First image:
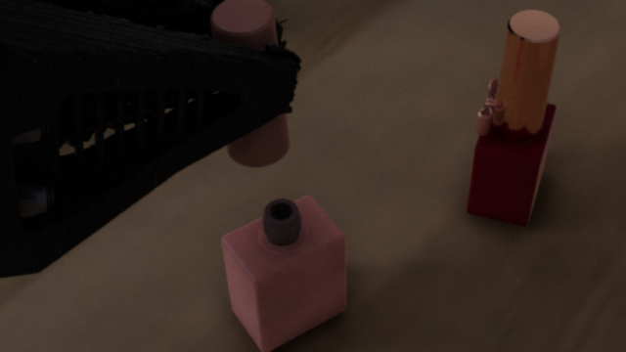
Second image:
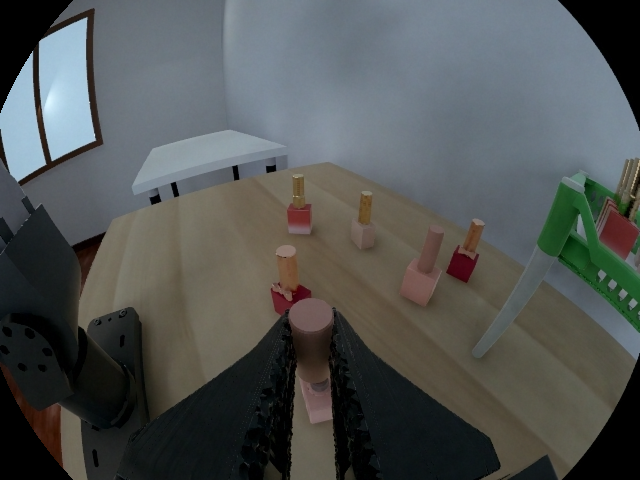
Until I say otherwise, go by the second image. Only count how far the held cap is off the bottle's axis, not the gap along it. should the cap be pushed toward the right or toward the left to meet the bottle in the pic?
toward the right
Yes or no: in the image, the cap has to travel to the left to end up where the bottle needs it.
No
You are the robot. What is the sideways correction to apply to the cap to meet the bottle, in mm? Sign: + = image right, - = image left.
+2.6 mm
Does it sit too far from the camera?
No.
